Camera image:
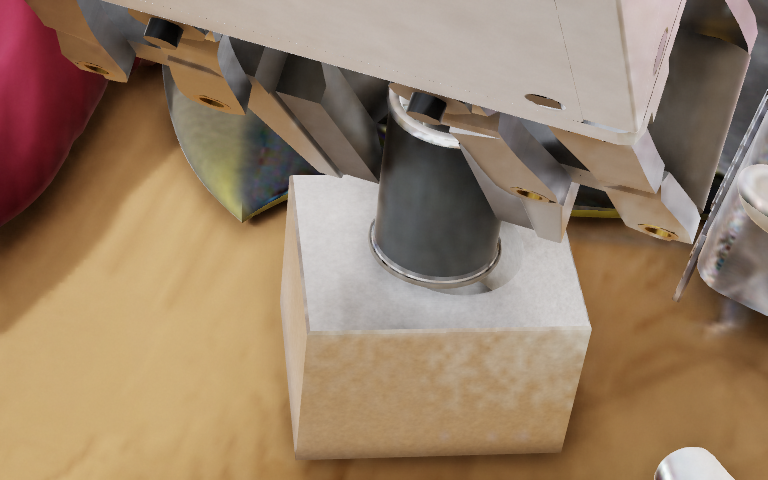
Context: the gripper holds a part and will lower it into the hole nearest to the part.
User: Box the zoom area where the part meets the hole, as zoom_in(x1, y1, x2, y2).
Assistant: zoom_in(240, 70, 560, 390)
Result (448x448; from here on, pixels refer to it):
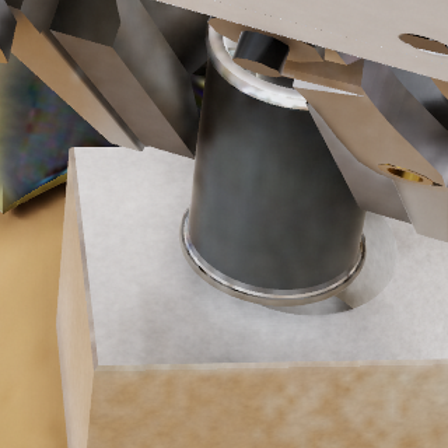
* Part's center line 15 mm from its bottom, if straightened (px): (285, 159)
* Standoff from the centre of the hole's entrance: 3 mm
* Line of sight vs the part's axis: 49 degrees

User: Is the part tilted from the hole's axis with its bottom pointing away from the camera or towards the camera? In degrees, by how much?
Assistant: 3 degrees towards
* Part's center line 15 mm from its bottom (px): (285, 155)
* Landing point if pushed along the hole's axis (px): (270, 256)
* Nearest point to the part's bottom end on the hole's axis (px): (303, 231)
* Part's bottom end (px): (272, 242)

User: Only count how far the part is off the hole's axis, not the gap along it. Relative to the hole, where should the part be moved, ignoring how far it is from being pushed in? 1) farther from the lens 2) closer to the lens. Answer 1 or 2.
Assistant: 1

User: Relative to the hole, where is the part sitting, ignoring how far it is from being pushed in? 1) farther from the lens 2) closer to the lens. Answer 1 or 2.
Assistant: 2
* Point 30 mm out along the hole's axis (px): (329, 76)
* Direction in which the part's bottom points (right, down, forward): [-0.10, 0.75, 0.65]
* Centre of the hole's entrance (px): (301, 245)
